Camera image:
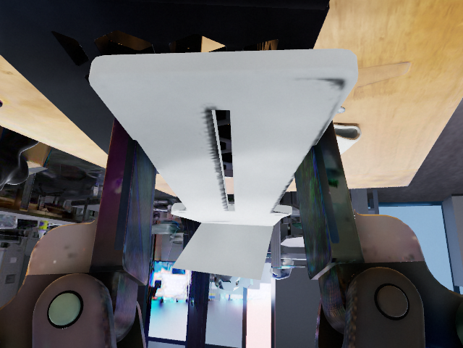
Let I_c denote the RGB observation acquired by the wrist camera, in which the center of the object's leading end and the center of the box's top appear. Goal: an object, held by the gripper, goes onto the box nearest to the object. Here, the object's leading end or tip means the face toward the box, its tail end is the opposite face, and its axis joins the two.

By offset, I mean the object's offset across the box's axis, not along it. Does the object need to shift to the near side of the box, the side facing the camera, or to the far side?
near
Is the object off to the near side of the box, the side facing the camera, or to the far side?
far
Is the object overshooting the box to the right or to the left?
right
